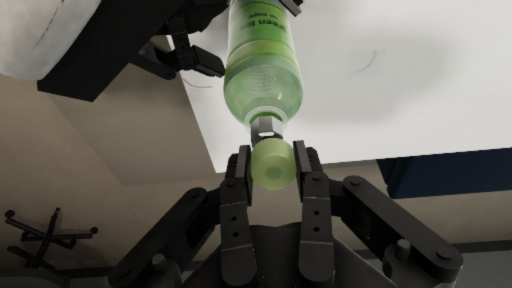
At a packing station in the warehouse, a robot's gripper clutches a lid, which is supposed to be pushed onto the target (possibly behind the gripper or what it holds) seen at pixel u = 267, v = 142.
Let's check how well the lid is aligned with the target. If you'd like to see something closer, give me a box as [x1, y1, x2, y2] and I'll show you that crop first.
[210, 100, 310, 200]
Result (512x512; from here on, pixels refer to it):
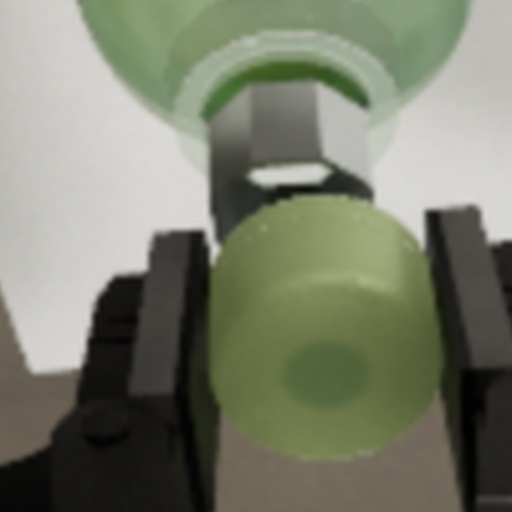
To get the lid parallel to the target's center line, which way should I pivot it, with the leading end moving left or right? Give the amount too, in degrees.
Left, 1°
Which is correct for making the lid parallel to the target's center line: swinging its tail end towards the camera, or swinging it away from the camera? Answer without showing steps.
Away
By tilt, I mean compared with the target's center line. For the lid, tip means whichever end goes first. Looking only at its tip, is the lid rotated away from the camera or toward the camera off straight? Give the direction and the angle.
Away from the camera, 17°
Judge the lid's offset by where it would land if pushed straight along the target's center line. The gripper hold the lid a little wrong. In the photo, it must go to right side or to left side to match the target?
Left side
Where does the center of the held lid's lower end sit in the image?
[320, 290]
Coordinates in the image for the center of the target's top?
[292, 215]
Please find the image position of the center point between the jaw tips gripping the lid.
[321, 306]
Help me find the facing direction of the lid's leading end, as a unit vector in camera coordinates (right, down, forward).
[0.01, -0.53, 0.85]
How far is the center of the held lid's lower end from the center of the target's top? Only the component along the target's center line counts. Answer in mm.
13.8 mm
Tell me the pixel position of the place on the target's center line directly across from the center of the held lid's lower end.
[297, 294]
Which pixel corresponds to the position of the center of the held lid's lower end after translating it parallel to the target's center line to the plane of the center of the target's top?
[313, 210]
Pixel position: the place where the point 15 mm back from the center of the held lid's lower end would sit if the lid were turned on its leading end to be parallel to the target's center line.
[328, 384]
